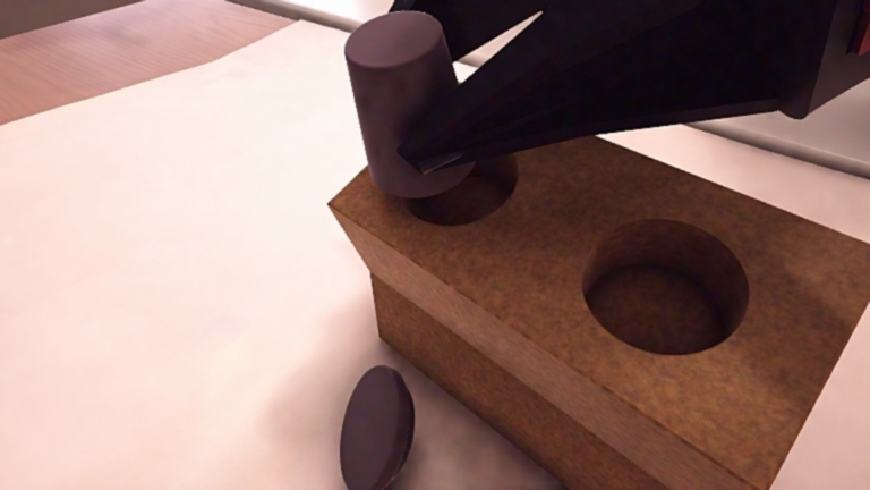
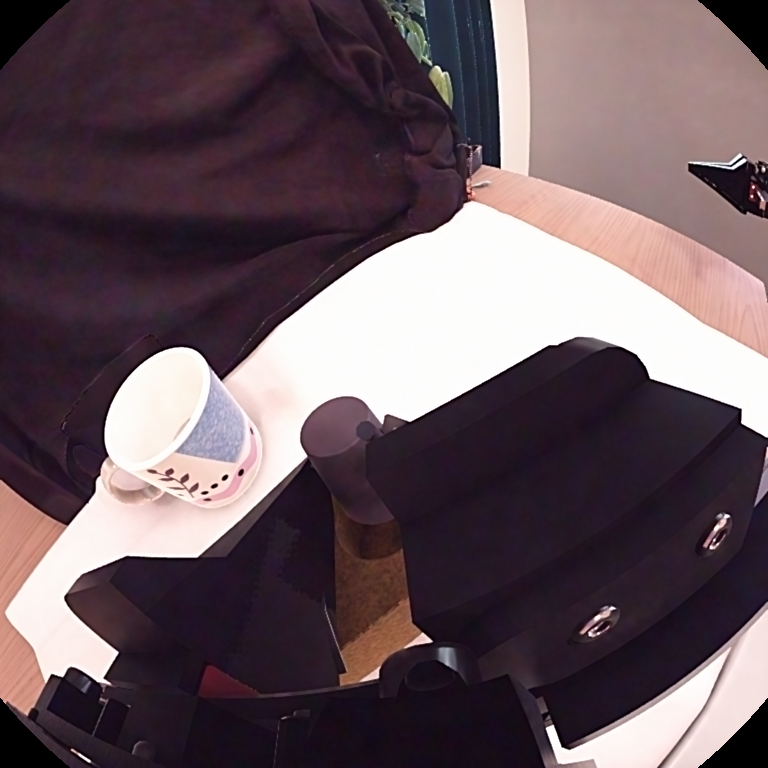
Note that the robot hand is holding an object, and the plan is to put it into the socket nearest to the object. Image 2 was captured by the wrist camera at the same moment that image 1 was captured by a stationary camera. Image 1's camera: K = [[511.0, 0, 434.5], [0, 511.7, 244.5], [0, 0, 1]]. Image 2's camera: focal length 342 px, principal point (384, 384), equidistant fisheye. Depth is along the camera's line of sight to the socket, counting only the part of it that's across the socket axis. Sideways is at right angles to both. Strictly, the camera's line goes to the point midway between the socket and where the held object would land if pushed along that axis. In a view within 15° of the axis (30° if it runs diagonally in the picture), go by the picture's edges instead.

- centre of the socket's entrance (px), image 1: (457, 175)
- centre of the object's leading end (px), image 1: (422, 156)
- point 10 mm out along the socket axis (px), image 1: (450, 150)
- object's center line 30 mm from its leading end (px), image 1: (397, 57)
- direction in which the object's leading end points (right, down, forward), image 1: [0.17, 0.59, 0.79]
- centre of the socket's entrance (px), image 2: (377, 515)
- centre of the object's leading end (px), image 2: (377, 485)
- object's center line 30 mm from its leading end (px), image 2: (340, 434)
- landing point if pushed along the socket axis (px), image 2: (385, 496)
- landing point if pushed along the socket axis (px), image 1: (429, 175)
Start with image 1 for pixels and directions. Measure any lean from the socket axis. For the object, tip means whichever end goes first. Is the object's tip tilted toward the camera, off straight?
Yes.
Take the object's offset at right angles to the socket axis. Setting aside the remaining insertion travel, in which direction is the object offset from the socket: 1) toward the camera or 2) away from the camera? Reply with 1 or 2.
2
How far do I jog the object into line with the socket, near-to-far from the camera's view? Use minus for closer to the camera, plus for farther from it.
-3 mm
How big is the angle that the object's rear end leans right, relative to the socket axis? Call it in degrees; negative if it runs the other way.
+4
